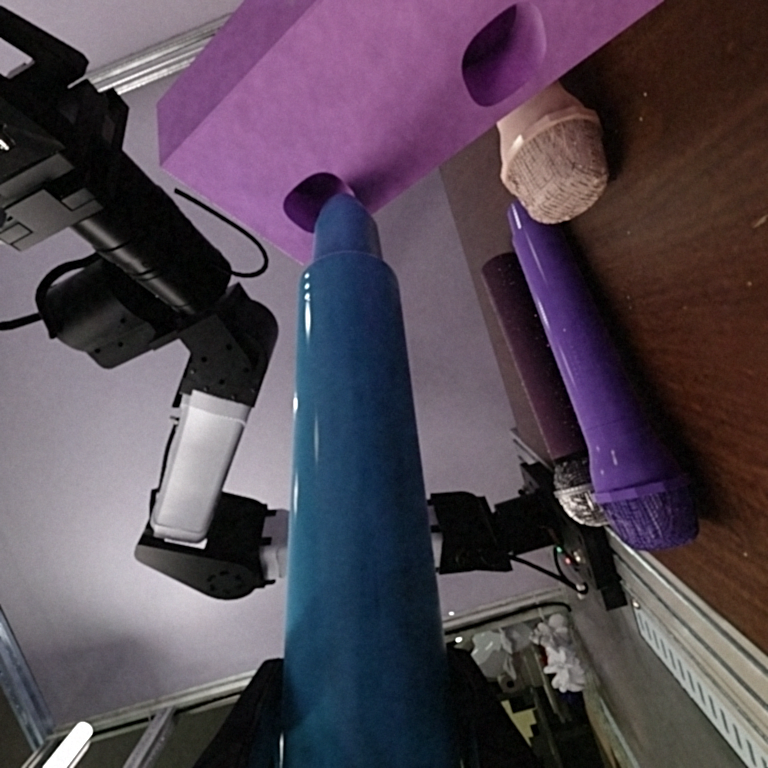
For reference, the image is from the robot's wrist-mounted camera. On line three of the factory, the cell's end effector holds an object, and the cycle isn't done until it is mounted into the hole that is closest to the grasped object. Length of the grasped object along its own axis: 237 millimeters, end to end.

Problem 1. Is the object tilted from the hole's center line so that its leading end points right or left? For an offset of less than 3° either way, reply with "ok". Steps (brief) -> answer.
Leading end at [346, 212]
50 mm back along its center line: [351, 322]
If it were straight, that would be at [380, 323]
The difference has a component of 28.1 px left
At about 3.19 px/mm, that's 28.1 / 3.19 = 8.8 mm
Its tail end leans asin(8.8 / 50) = 10° that way, so its leading end points right
Answer: right

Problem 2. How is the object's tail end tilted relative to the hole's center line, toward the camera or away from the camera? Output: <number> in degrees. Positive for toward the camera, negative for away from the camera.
5

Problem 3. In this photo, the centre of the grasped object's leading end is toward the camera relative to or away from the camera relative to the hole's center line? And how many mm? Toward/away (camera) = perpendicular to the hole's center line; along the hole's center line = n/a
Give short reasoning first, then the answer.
Leading end at [346, 212], hole at [320, 205]
Gap along the axis ≈ 3.8 mm
Pushed straight in, it lands at [343, 205]
Its miss has a component of 6.7 px away from the camera
Scale that way ≈ 2.23 px/mm
Offset = 6.7 / 2.23 = 3.0 mm
Answer: 3.0 mm away

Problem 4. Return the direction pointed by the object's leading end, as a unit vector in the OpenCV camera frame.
[-0.07, -0.88, 0.47]

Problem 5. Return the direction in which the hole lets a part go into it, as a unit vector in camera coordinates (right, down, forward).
[-0.26, -0.88, 0.41]
